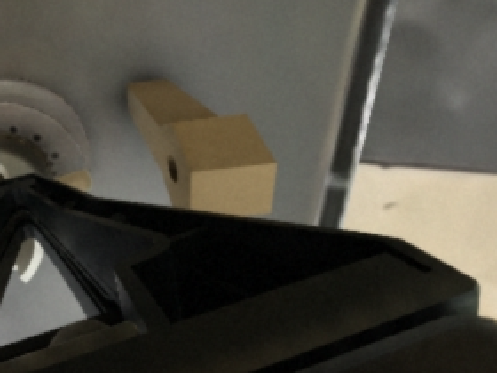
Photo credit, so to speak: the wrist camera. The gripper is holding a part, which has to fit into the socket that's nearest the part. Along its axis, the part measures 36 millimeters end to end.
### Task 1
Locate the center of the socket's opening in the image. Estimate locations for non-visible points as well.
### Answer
[172, 168]
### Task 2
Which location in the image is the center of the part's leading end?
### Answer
[88, 179]
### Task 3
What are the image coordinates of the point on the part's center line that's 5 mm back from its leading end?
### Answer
[74, 183]
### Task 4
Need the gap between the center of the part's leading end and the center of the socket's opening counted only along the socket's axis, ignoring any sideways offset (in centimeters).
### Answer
2.76
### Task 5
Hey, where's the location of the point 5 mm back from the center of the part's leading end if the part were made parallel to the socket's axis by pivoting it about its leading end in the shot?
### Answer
[74, 180]
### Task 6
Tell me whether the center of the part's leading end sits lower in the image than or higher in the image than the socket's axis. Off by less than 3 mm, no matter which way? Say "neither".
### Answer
neither
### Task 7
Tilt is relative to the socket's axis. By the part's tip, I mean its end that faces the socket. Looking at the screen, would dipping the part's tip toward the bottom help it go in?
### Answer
Yes
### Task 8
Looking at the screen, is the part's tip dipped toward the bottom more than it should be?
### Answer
No
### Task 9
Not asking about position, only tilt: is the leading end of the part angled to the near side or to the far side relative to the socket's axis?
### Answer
Far side
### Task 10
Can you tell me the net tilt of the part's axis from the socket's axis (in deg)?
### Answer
18
